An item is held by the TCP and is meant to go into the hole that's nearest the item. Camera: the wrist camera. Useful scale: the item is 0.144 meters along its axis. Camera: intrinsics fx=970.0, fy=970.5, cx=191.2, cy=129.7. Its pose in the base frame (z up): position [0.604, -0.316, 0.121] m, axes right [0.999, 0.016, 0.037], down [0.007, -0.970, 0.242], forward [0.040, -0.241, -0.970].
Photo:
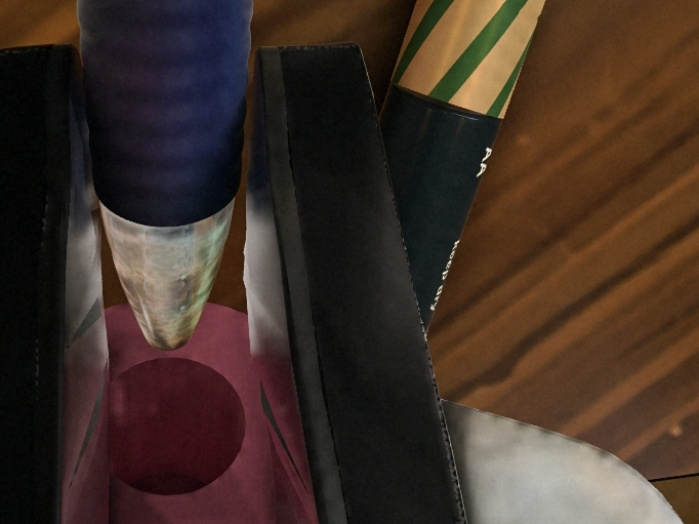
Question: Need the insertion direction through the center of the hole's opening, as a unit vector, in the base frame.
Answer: [0.00, -0.92, -0.39]
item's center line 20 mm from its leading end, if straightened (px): x=173, y=148
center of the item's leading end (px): x=168, y=334
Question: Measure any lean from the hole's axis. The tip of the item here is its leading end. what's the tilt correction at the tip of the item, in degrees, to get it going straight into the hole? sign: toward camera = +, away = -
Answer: +4°
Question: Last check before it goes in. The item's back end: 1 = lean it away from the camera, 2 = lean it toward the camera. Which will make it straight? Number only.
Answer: 1
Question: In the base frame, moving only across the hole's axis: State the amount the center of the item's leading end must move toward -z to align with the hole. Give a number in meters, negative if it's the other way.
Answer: -0.0064
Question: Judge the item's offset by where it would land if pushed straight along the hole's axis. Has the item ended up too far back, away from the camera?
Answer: Yes
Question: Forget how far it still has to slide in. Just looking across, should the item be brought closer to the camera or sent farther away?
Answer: closer
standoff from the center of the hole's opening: 0.0026 m
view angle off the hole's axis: 36°
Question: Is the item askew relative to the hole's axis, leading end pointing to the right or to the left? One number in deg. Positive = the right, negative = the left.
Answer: +1
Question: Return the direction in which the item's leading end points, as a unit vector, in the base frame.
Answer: [0.02, -0.89, -0.46]
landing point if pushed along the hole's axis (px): x=168, y=354
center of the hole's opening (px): x=169, y=421
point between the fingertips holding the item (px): x=168, y=138
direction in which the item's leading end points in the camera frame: [-0.01, 0.75, 0.66]
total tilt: 4°
